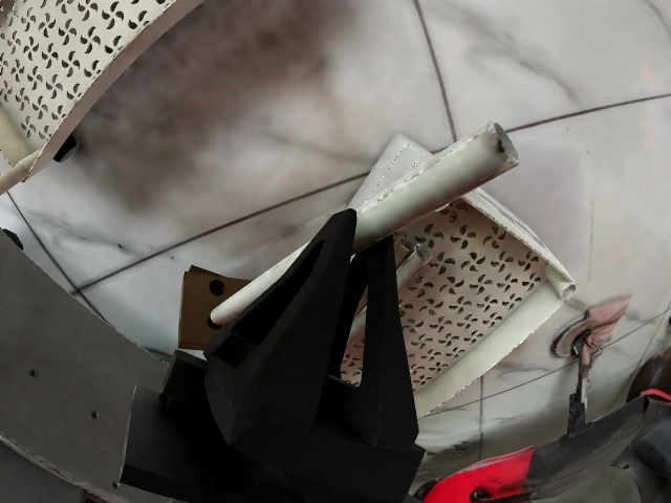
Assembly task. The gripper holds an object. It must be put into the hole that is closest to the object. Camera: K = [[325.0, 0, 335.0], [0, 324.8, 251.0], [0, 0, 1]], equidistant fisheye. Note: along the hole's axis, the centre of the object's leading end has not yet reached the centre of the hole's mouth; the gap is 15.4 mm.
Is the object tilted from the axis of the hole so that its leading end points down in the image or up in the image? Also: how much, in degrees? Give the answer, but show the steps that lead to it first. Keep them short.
Leading end at (218, 316)
50 mm back along its center line: (237, 304)
If it were straight, that would be at (230, 296)
The difference has a component of 6.0 px down in the image
At about 1.25 px/mm, that's 6.0 / 1.25 = 4.8 mm
Its tail end leans asin(4.8 / 50) = 6° that way, so its leading end points up in the image
Final answer: 6 degrees up
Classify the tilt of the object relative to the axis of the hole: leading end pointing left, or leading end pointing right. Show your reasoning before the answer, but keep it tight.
Leading end at (218, 316)
50 mm back along its center line: (237, 304)
If it were straight, that would be at (230, 296)
The difference has a component of 7.6 px right
At about 1.32 px/mm, that's 7.6 / 1.32 = 5.8 mm
Its tail end leans asin(5.8 / 50) = 7° that way, so its leading end points left
Final answer: left
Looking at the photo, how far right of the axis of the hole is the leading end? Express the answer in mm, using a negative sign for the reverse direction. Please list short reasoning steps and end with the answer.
Leading end at (218, 316), hole at (216, 321)
Gap along the axis ≈ 15.4 mm
Pushed straight in, it lands at (215, 321)
Its miss has a component of 0.6 px left
Scale that way ≈ 1.07 px/mm
Offset = 0.6 / 1.07 = 0.6 mm
Final answer: -0.6
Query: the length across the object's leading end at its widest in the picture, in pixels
17
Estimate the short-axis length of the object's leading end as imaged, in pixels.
16
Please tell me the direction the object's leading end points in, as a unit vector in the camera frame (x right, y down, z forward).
[-0.59, 0.34, 0.73]
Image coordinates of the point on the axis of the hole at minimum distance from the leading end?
(219, 316)
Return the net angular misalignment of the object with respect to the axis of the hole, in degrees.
9
